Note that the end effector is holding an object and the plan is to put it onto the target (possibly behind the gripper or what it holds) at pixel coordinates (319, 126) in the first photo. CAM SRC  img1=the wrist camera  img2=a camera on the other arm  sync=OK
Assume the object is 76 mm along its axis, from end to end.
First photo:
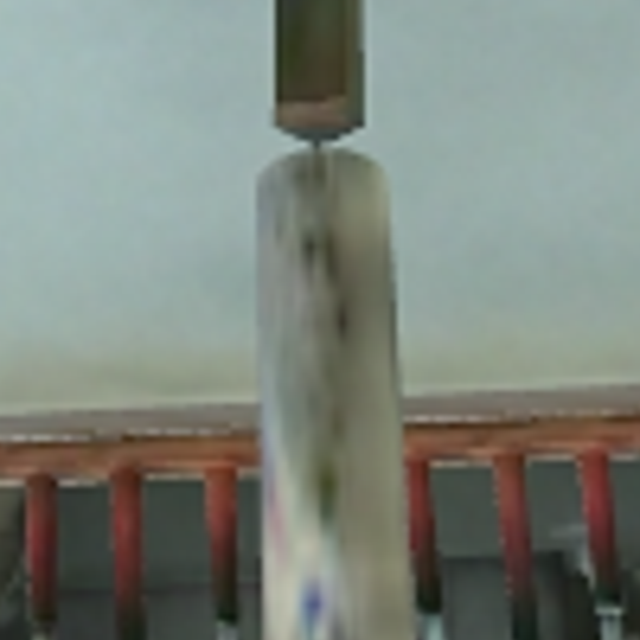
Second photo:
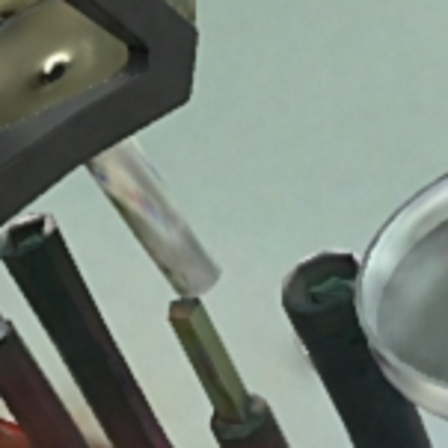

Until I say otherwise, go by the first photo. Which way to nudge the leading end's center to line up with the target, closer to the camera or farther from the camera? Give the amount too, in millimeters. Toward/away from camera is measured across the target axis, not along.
Closer, 7.4 mm

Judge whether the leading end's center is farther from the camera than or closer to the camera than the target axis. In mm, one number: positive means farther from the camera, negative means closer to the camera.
7.4

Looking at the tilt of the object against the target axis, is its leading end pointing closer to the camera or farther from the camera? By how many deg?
Farther, 7.5°

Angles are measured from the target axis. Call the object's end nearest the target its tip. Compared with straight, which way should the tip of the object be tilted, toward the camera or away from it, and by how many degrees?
Toward the camera, 7.5°
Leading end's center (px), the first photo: (322,185)
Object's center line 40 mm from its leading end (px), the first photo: (337,601)
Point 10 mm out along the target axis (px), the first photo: (322,230)
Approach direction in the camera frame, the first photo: [-0.04, -0.96, 0.27]
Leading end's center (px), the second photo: (197,278)
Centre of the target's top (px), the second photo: (182,305)
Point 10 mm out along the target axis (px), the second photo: (166,275)
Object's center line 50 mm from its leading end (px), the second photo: (94,130)
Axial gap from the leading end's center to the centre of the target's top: 2.3 mm
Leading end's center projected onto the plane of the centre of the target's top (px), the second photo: (201,285)
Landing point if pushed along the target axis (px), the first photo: (322,163)

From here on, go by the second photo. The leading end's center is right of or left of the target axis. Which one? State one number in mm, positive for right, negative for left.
6.1

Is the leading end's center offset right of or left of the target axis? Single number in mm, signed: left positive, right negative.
-6.1

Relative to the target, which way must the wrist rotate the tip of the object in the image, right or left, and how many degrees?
Left, 6.4 degrees
